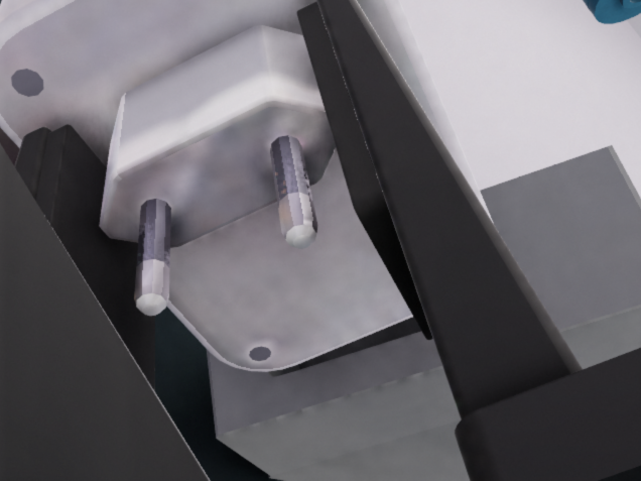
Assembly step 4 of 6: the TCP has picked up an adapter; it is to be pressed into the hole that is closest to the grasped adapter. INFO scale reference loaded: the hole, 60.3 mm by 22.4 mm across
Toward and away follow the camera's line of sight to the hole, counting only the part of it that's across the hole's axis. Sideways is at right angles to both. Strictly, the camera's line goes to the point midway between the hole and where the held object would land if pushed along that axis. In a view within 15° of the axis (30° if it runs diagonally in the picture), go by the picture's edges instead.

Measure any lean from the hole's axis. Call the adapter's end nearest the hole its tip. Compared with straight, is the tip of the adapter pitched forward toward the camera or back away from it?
The tip is pitched forward toward the camera.

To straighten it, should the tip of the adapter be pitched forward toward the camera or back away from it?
The tip should be pitched back away from the camera.

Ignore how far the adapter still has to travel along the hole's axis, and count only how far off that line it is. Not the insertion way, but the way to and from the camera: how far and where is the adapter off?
15.7 mm too close to the camera

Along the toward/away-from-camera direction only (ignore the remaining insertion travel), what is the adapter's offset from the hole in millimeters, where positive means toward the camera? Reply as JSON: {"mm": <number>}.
{"mm": 15.7}

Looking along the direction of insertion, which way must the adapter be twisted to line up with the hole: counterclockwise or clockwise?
clockwise

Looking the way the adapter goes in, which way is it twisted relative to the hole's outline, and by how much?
Counterclockwise, 2°

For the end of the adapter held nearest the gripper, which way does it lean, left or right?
left

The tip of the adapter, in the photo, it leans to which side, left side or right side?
right

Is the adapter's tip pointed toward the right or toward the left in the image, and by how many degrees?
Toward the right, 2°
